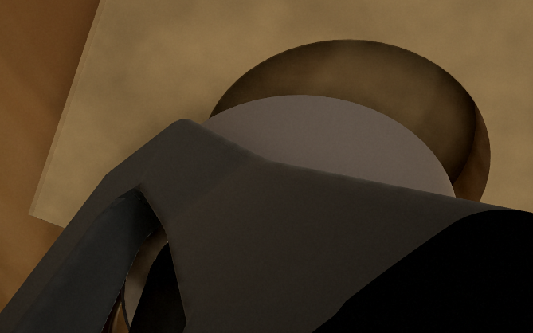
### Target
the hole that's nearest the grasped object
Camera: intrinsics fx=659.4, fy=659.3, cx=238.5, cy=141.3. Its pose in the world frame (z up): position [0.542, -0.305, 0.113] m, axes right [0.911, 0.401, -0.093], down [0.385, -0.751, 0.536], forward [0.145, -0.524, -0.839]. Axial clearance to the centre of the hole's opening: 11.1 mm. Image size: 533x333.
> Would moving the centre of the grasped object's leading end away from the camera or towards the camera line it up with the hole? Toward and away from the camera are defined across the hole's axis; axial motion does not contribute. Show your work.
Leading end at [300, 228], hole at [341, 172]
Gap along the axis ≈ 11.1 mm
Pushed straight in, it lands at [301, 183]
Its miss has a component of 11.4 px away from the camera
Scale that way ≈ 5.1 px/mm
Offset = 11.4 / 5.1 = 2.2 mm
So: towards
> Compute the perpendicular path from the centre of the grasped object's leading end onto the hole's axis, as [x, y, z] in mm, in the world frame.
[4.5, 5.0, 0.0]
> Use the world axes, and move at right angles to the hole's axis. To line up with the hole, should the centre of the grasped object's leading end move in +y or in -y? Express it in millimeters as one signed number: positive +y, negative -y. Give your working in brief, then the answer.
Move right ≈ 6.3 mm, along [0.88, 0.48, 0.00]
Move away from the camera ≈ -2.2 mm, along [0.48, -0.88, 0.00]
y: 6.3 × 0.48 + -2.2 × -0.88 = 5.0 mm
So: 5.0
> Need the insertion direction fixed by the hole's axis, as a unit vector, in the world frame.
[0.00, 0.00, -1.00]
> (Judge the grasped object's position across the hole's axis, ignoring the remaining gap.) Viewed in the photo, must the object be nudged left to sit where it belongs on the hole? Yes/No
No
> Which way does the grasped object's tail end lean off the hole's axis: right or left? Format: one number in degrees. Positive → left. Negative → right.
0
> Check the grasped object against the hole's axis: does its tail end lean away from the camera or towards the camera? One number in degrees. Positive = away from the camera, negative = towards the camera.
-1
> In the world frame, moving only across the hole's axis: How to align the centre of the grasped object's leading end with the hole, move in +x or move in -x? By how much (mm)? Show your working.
Move right ≈ 6.3 mm, along [0.88, 0.48, 0.00]
Move away from the camera ≈ -2.2 mm, along [0.48, -0.88, 0.00]
x: 6.3 × 0.88 + -2.2 × 0.48 = 4.5 mm
So: +x, 4.5 mm
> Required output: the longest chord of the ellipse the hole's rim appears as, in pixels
291 px
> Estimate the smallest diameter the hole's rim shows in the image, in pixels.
236 px
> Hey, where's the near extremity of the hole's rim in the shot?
[341, 39]
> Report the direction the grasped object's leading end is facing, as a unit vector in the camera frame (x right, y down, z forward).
[0.10, -0.52, 0.85]
